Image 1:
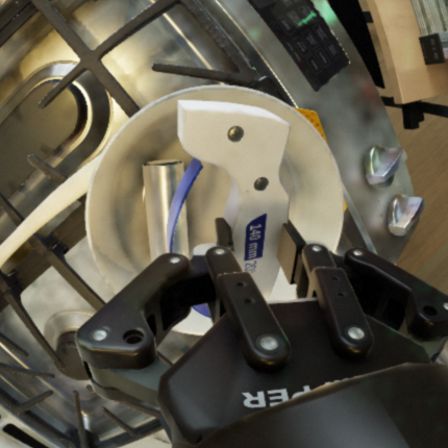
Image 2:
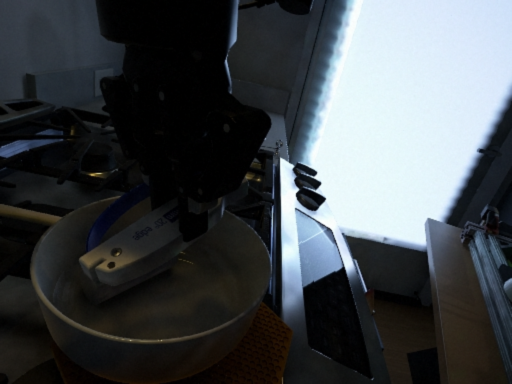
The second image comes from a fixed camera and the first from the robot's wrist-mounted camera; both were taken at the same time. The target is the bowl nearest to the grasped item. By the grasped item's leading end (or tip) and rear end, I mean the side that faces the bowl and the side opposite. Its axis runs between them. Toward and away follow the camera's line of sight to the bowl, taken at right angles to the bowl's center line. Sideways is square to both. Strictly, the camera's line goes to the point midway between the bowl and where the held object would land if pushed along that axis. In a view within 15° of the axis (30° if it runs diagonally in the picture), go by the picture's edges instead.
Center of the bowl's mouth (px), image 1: (223, 225)
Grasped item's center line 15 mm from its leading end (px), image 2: (169, 204)
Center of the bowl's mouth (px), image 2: (164, 247)
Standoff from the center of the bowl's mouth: 23.1 mm
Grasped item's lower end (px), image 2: (171, 217)
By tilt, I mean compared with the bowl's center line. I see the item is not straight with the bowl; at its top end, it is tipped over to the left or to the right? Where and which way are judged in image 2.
It is tipped to the left.
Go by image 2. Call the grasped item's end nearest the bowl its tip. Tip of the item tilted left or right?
Right
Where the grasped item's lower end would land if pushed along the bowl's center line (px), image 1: (216, 214)
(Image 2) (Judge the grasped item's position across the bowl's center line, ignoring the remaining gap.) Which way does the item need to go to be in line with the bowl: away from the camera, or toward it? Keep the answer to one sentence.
It needs to go toward the camera.
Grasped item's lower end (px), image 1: (222, 225)
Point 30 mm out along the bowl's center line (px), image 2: (167, 215)
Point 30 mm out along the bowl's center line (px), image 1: (231, 242)
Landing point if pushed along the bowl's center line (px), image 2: (168, 241)
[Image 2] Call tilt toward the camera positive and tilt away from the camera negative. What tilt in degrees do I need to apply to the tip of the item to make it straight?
+15°
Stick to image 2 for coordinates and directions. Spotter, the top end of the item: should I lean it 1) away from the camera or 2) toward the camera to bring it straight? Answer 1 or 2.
1
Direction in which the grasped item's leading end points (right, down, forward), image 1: [-0.17, -0.54, 0.83]
